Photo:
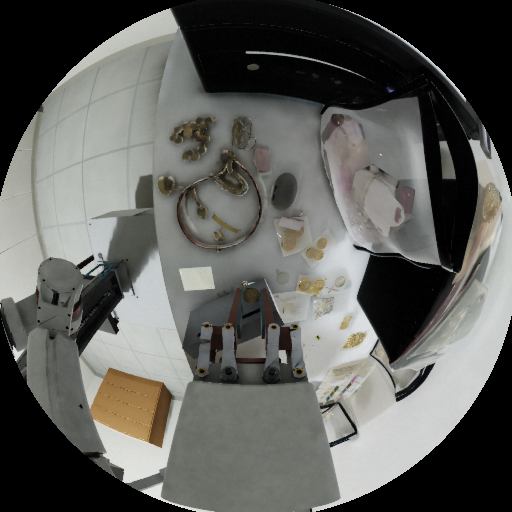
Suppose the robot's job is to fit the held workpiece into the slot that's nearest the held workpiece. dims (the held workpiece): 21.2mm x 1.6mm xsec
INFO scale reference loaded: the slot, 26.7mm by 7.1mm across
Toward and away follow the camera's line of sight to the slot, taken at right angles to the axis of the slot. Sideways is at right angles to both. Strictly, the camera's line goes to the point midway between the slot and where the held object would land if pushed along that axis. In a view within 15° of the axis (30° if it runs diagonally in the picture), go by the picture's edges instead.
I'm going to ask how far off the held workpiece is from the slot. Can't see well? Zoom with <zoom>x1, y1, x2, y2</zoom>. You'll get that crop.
<zoom>230, 250, 330, 350</zoom>
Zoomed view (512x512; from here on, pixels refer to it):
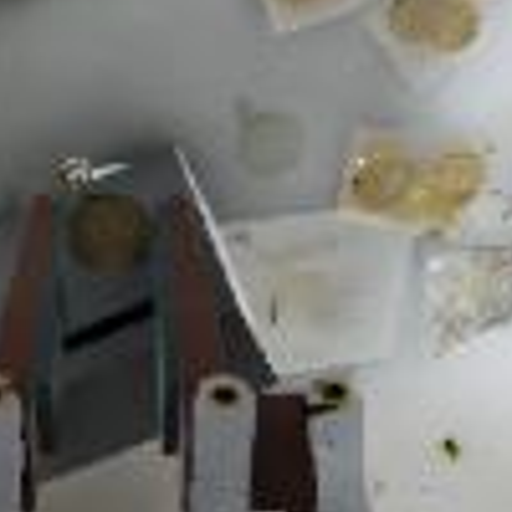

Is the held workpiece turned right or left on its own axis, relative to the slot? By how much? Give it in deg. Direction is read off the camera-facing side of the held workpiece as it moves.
Left, 4.8°

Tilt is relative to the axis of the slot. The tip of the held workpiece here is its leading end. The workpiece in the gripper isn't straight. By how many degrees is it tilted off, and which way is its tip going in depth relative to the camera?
7.1°, tip toward the camera

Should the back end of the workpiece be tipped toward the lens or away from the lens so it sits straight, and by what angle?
Toward the lens, 7.1°
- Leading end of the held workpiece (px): (129, 272)
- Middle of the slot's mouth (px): (109, 325)
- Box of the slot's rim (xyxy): [59, 294, 161, 356]
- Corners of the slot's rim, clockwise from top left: (59, 337), (156, 294), (161, 312), (62, 356)
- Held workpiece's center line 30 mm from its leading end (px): (73, 167)
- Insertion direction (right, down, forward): [0.41, 0.83, 0.38]
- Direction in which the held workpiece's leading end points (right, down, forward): [0.42, 0.87, 0.26]
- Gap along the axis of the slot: 12.3 mm
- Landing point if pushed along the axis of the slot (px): (150, 307)
